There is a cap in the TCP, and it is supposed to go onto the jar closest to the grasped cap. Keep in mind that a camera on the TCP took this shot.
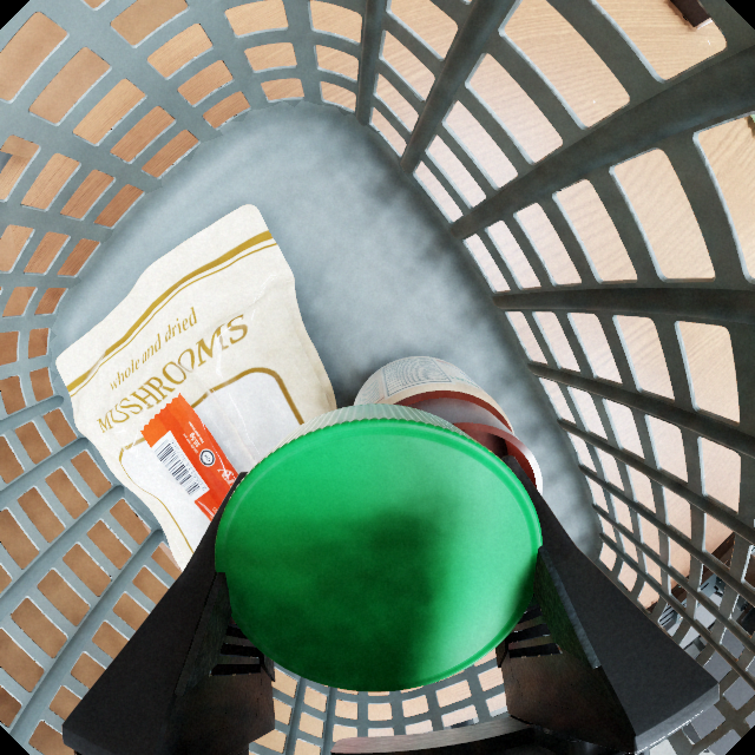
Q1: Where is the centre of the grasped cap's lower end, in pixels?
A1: (377, 535)
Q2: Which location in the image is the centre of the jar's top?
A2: (451, 514)
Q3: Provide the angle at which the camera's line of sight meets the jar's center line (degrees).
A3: 38°
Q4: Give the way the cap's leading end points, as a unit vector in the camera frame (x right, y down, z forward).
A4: [-0.04, 0.00, 1.00]
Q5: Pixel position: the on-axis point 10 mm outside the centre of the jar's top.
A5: (459, 535)
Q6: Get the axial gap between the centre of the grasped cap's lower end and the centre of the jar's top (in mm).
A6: 12 mm
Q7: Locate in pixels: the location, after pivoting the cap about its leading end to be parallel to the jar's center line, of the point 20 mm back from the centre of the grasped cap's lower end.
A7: (380, 593)
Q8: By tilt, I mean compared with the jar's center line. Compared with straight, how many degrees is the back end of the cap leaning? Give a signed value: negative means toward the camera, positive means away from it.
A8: -13°
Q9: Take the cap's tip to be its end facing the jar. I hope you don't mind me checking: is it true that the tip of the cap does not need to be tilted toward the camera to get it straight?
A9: No
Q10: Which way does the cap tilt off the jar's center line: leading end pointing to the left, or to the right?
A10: left
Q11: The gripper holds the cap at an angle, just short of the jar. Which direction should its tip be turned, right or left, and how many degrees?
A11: Right, 3 degrees
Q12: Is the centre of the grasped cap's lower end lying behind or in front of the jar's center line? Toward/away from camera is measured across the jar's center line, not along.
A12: in front
